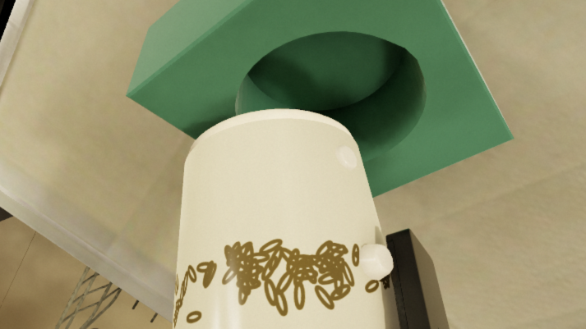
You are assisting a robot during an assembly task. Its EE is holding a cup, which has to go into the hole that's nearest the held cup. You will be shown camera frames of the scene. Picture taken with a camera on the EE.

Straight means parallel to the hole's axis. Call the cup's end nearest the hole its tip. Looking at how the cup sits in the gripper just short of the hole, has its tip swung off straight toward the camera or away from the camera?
Its tip has swung 10° toward the camera.

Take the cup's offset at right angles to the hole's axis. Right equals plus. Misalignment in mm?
-22 mm

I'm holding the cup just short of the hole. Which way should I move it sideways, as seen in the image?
Right.

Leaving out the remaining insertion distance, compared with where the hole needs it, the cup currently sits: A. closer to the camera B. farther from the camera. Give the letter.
B

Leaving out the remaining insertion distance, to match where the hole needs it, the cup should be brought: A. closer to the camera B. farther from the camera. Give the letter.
A

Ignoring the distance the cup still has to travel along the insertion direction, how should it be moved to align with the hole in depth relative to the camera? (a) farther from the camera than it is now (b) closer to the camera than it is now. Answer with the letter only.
b

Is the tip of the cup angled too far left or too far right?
Too far left

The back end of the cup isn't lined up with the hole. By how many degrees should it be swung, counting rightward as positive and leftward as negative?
-4°

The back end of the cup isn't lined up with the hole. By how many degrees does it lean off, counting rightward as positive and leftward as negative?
+4°
